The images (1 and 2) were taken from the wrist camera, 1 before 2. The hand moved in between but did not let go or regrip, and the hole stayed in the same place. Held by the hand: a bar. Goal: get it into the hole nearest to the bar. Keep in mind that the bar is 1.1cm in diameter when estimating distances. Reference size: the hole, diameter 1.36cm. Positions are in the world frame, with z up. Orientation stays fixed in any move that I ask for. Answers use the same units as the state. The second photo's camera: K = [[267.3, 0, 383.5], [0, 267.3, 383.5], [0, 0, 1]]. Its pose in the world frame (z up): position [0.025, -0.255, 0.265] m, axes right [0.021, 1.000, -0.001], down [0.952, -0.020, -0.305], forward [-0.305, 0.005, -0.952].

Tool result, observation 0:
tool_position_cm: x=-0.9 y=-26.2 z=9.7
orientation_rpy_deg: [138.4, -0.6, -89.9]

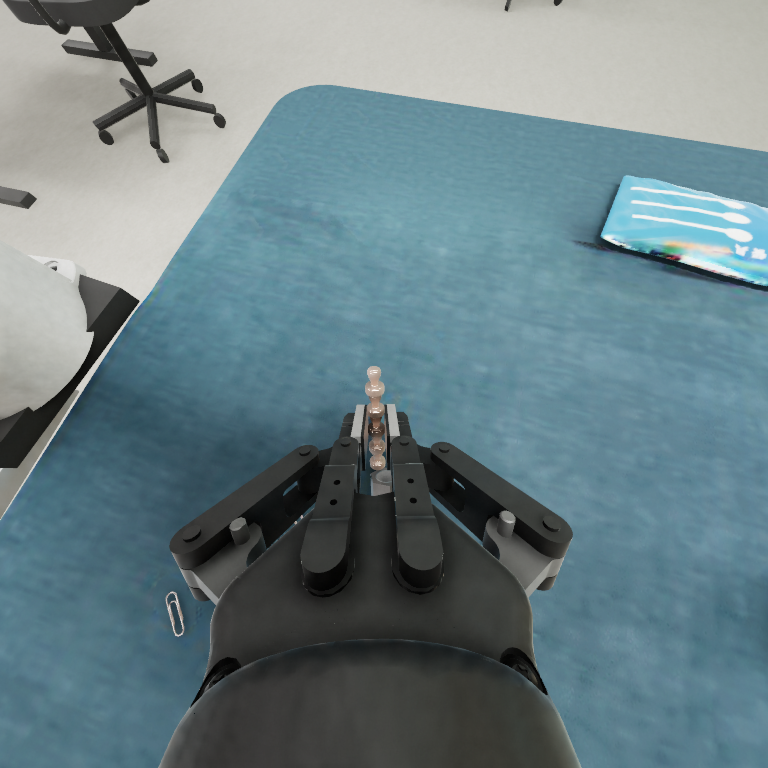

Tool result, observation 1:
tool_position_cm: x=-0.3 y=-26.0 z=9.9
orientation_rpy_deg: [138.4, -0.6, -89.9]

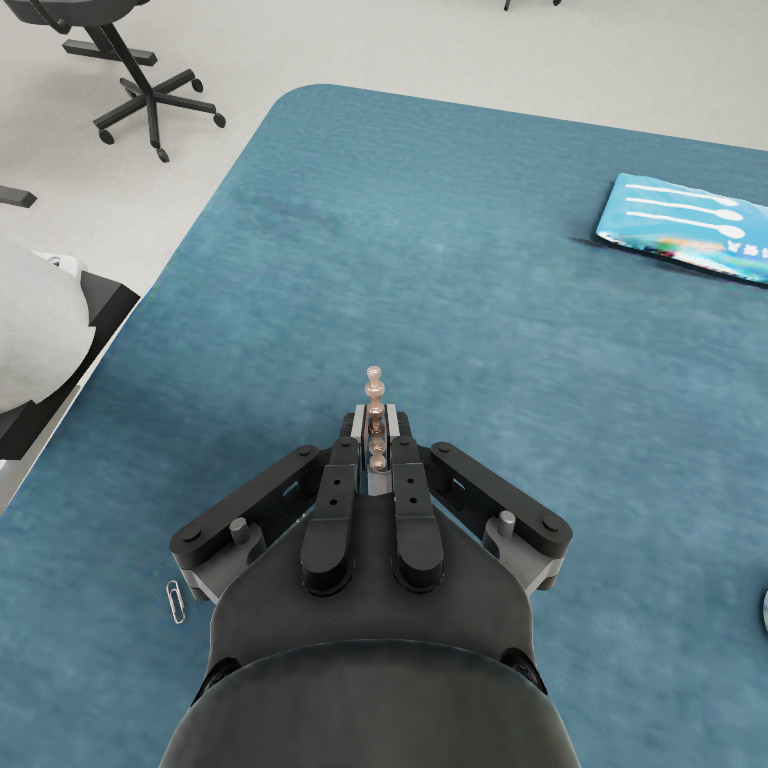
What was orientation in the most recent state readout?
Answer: [138.4, -0.6, -89.9]
